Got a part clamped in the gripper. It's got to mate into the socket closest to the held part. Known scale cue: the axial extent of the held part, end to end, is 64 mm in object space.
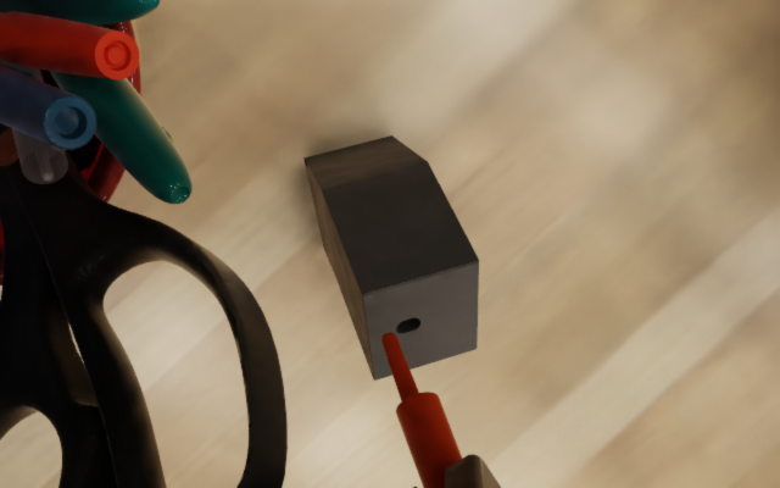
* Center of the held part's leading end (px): (387, 334)
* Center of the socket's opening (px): (408, 325)
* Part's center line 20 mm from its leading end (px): (414, 406)
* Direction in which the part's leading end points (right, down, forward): [-0.29, -0.71, 0.65]
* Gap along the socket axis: 7 mm
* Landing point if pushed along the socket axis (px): (378, 313)
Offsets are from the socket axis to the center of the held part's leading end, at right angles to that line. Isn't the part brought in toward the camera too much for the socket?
Yes
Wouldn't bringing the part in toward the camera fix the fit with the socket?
No
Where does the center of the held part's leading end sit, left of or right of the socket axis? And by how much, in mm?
5 mm left
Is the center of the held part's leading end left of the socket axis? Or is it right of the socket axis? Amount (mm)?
5 mm left
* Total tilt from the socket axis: 1°
